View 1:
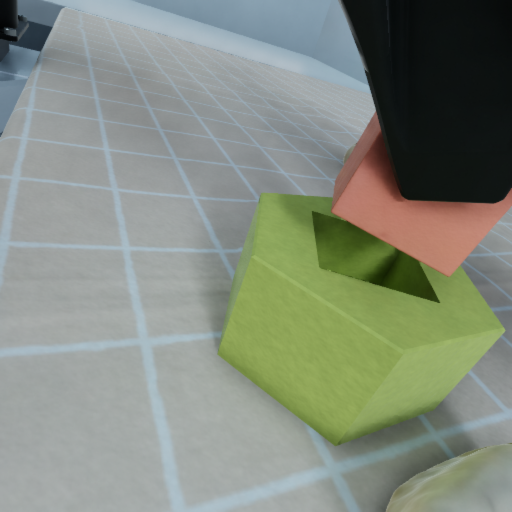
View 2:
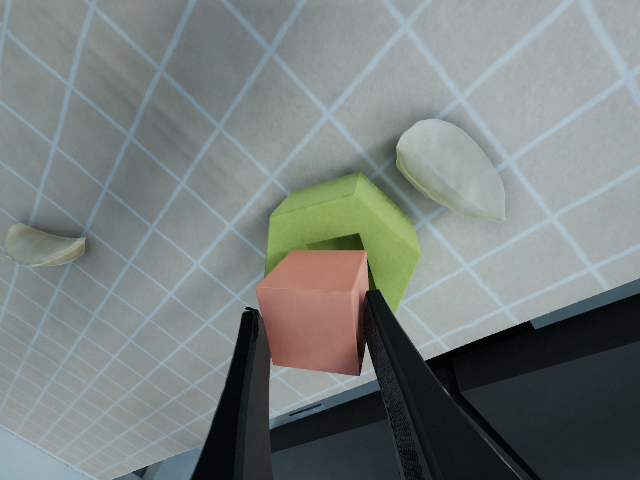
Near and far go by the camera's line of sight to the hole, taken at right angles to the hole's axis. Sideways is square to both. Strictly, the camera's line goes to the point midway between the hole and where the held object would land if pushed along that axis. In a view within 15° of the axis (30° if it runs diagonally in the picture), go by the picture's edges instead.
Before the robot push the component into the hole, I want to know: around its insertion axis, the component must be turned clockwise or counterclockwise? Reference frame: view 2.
Counterclockwise
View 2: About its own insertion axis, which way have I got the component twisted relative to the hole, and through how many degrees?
Clockwise, through 11 degrees.
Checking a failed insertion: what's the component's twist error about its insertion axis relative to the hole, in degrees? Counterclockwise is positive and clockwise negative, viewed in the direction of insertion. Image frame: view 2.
-11°
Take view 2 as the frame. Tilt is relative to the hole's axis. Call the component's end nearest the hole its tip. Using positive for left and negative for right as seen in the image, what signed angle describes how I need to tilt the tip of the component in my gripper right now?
6°
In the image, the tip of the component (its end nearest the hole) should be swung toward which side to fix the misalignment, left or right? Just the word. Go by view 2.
left
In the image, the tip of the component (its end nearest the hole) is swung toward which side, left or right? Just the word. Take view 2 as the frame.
right
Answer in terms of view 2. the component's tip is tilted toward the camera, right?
no
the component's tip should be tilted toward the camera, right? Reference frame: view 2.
yes
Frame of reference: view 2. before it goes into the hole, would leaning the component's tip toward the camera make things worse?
no
